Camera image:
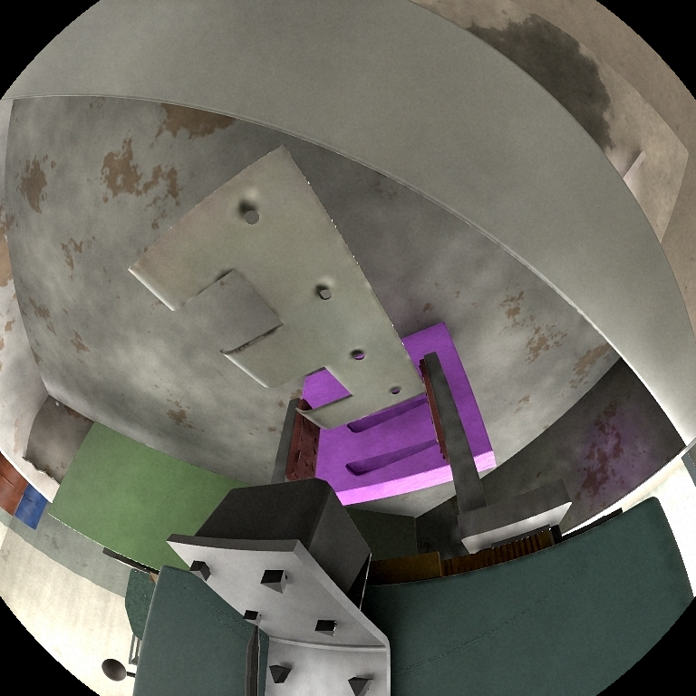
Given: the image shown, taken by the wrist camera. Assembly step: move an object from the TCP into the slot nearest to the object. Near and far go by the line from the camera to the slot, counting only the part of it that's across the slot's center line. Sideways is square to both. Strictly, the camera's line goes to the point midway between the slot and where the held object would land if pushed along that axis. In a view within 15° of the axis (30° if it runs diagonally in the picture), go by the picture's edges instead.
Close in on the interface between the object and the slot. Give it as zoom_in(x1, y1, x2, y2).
zoom_in(160, 120, 590, 550)
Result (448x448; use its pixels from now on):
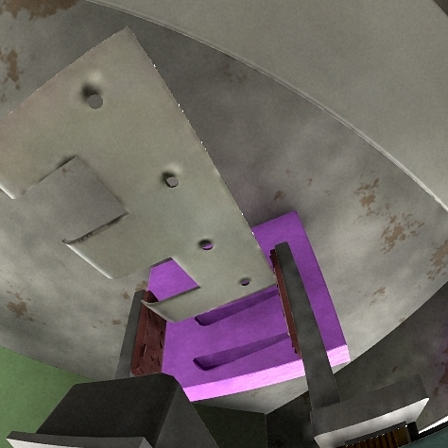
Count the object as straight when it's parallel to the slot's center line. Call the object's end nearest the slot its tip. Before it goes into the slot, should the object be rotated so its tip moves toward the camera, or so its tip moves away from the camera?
It should be rotated so its tip moves toward the camera.
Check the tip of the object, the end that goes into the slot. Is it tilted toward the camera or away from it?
Away from it
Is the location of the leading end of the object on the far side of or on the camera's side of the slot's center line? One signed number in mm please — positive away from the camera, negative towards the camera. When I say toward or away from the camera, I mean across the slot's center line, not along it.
4.6
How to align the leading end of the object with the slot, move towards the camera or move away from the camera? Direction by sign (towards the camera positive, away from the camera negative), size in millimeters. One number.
4.6
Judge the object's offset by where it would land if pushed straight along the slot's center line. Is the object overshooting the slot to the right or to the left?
right
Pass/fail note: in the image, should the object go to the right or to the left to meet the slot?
To the left
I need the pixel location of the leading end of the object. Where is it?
(218, 305)
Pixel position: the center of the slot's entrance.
(245, 352)
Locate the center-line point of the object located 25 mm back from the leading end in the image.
(189, 276)
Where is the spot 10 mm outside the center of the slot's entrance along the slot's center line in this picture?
(237, 342)
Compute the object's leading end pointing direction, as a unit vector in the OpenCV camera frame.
[0.45, 0.56, 0.70]
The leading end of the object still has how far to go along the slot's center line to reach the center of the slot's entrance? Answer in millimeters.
31.3 mm
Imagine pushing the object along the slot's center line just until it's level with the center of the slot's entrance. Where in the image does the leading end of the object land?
(246, 341)
